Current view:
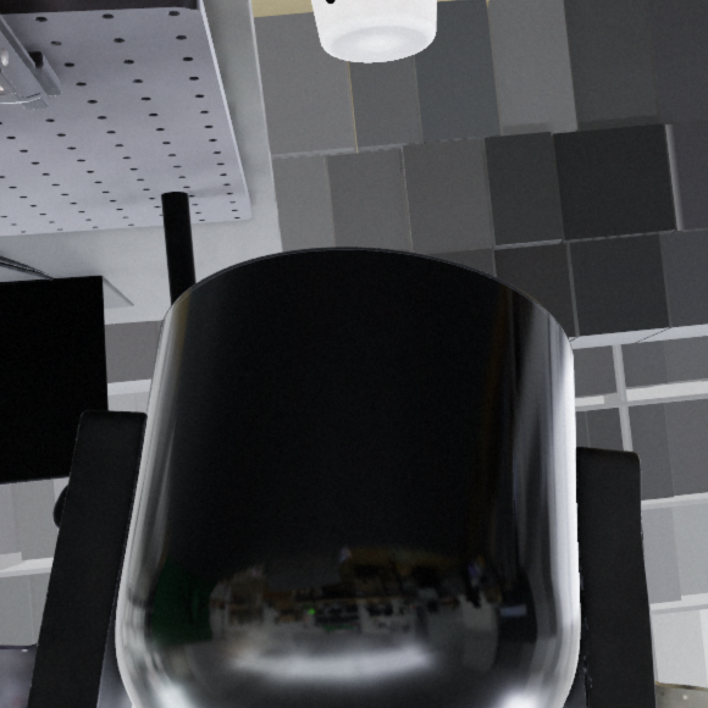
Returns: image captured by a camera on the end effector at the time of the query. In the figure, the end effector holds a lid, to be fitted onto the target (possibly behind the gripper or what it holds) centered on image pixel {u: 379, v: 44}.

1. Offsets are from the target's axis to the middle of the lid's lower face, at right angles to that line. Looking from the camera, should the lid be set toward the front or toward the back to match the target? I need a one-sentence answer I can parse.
It should be set toward the front.

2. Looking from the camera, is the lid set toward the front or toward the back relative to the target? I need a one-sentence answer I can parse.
It is set toward the back.

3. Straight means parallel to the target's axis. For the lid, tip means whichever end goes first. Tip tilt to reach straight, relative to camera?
26° toward the camera.

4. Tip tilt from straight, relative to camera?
26° away from the camera.

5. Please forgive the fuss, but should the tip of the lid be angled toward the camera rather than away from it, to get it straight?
Yes

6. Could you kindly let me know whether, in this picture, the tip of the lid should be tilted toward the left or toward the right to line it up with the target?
The tip should be tilted toward the left.

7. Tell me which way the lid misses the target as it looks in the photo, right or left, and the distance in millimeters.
Left, 6 millimeters

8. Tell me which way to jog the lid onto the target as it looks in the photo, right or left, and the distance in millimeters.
Right, 6 millimeters

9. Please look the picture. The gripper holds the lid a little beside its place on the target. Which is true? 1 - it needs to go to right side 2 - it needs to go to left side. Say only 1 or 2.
1
